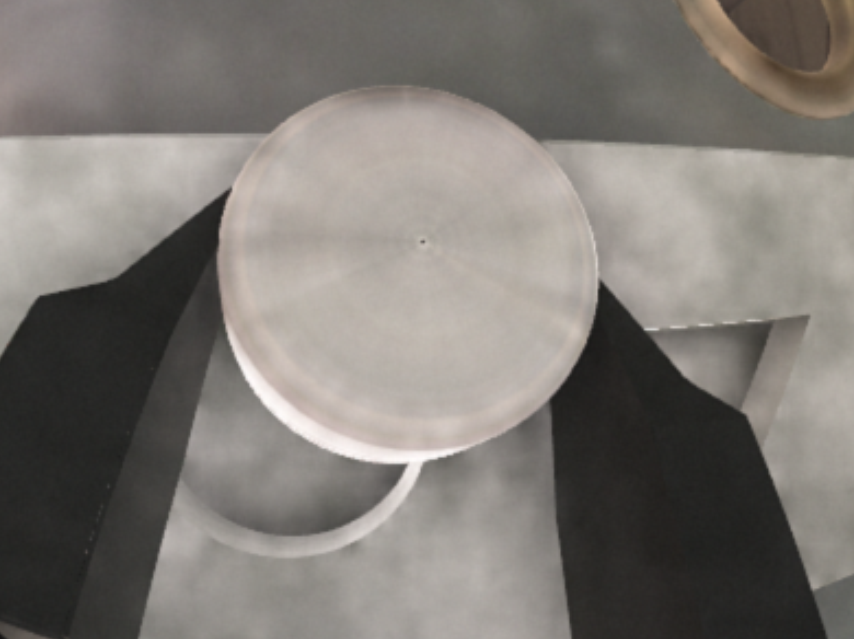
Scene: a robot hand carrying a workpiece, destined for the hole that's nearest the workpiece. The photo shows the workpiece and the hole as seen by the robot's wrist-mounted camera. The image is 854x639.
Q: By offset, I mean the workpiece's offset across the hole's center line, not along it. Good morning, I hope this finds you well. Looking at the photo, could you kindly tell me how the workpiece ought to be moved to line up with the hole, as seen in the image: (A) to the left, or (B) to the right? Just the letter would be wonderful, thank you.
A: A

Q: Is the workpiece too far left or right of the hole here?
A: right

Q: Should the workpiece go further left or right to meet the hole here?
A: left

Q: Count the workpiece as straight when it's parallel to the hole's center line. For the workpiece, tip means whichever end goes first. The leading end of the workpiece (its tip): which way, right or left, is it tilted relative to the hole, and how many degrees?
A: Left, 5°

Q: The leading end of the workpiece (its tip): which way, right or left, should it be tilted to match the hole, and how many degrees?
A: Right, 5°

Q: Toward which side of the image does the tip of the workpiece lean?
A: Left

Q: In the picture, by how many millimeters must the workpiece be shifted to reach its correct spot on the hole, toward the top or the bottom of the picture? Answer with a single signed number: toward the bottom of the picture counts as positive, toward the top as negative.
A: +16.6 mm

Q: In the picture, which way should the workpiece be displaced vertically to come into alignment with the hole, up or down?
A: Down

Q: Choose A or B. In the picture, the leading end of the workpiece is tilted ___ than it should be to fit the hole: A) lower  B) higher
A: A

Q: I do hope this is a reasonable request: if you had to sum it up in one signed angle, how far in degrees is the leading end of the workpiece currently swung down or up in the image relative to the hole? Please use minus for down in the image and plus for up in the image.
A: -12°

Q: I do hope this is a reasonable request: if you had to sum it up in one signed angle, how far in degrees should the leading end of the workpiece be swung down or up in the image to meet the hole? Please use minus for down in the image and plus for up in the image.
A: +12°
